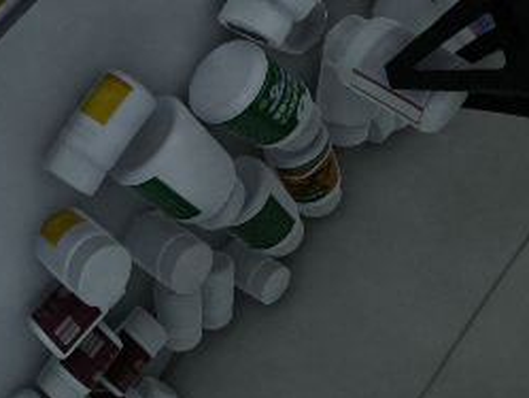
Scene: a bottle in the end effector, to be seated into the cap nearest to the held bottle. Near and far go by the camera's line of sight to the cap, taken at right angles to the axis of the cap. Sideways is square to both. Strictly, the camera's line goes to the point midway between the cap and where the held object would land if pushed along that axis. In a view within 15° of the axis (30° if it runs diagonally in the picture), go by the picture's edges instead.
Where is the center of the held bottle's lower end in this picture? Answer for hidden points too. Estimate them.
[341, 39]

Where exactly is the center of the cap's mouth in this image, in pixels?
[305, 26]

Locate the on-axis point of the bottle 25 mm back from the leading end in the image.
[374, 56]

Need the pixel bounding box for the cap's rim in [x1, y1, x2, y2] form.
[284, 0, 324, 51]

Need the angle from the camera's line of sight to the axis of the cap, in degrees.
49.8

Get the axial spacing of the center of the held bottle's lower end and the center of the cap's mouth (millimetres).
35

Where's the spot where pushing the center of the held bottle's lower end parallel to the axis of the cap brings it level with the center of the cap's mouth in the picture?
[300, 25]

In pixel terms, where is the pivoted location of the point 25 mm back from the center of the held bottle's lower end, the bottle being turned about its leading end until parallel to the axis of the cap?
[375, 50]

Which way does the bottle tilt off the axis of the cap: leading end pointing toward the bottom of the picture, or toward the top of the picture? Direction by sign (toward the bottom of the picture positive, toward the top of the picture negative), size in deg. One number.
-6.8

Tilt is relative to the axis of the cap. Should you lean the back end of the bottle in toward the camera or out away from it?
toward

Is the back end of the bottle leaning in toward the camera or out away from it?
away

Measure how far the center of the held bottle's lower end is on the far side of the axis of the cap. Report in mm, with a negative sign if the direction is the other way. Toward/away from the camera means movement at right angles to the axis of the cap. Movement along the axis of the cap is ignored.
-5

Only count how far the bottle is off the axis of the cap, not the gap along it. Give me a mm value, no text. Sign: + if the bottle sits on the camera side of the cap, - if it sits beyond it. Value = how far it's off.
5
